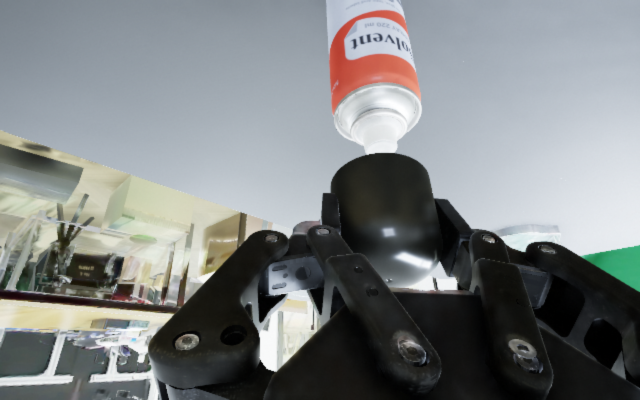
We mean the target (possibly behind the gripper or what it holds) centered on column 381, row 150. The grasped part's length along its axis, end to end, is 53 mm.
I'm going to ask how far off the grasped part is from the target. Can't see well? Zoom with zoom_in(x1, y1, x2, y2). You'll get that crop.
zoom_in(270, 90, 480, 300)
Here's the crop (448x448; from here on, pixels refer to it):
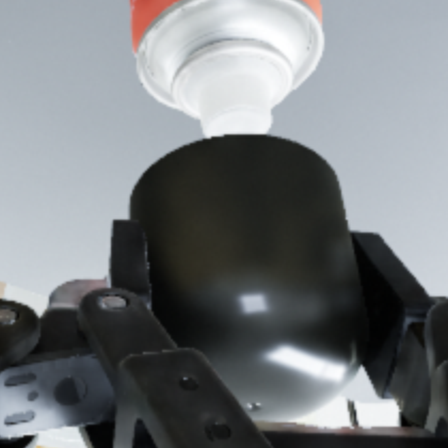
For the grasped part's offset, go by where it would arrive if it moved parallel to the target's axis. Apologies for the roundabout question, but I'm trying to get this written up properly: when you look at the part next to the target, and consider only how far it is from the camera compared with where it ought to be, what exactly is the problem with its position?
It's too far from the camera
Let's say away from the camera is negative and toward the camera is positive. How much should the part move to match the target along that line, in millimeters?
+2.9 mm
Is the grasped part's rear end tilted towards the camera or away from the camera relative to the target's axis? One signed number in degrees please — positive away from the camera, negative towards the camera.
-12.2
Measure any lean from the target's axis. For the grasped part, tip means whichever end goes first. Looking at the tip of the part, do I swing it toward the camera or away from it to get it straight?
Toward
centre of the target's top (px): (237, 128)
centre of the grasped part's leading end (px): (232, 208)
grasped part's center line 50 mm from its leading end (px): (251, 392)
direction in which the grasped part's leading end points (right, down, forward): [0.03, -0.79, 0.61]
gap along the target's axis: 21.3 mm
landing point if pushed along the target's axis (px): (224, 136)
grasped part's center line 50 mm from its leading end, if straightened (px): (256, 408)
